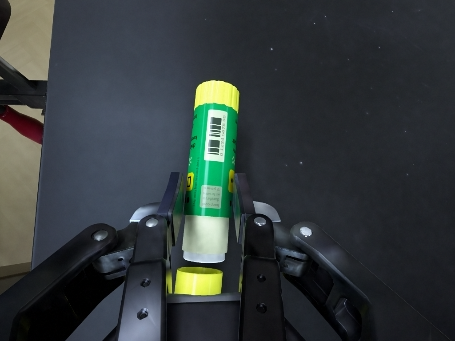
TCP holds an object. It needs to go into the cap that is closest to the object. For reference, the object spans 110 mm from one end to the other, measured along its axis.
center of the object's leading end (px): (204, 259)
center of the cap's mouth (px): (200, 270)
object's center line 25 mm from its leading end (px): (207, 216)
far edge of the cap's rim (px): (200, 267)
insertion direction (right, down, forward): [-0.07, 0.96, -0.28]
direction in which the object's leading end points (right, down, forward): [-0.07, 0.98, -0.21]
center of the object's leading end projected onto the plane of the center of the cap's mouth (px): (202, 276)
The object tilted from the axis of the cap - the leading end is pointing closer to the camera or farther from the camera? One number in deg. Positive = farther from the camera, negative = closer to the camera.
4
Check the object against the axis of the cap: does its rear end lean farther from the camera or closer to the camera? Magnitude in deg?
4 deg closer
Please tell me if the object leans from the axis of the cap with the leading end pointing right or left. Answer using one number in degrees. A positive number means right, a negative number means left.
1
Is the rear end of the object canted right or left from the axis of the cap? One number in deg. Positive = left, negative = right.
1
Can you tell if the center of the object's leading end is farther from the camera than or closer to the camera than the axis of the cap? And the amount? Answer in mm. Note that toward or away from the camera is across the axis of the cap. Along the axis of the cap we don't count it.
Unclear from this view: probably between 37.0 mm closer and 18.0 mm closer. I'd look again from closer, or from another side.
